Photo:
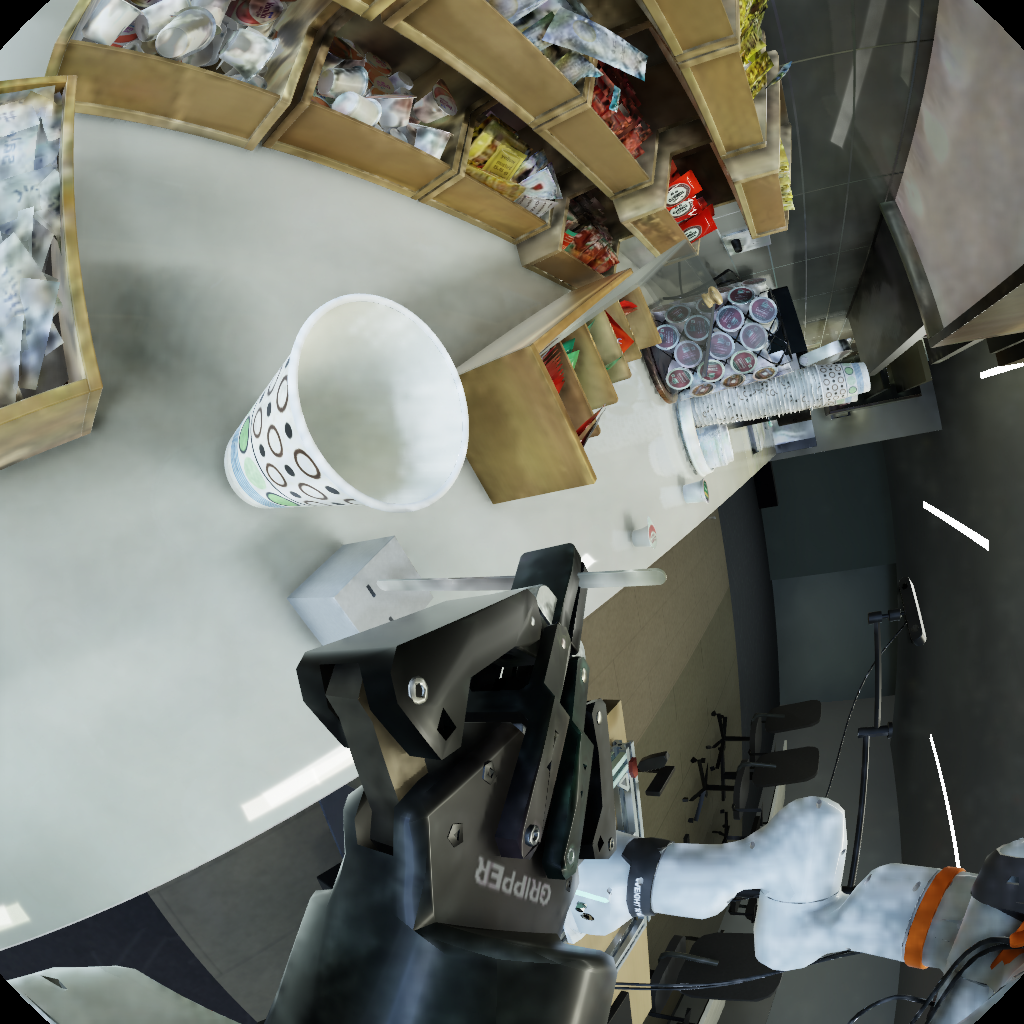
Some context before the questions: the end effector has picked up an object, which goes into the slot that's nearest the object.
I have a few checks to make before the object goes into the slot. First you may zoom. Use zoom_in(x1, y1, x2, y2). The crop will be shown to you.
zoom_in(340, 550, 440, 650)
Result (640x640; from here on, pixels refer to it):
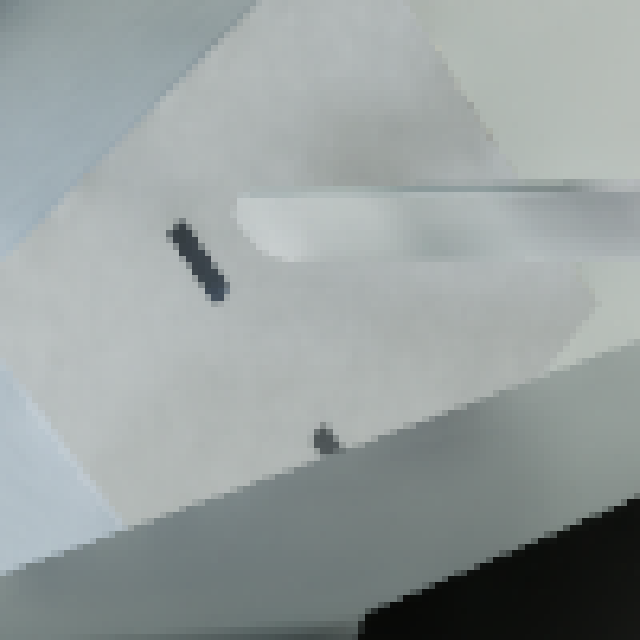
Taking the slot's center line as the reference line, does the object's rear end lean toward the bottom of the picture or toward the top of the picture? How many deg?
Down, 2 degrees
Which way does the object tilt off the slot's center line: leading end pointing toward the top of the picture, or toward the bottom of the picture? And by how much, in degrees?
Up, 2 degrees
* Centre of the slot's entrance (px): (199, 262)
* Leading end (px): (244, 224)
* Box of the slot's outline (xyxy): [166, 216, 232, 306]
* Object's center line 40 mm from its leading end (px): (614, 221)
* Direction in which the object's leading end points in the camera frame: [-0.81, 0.11, 0.57]
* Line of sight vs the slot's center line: 37 degrees
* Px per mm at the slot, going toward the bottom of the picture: 12.9
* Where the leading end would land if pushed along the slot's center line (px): (199, 226)
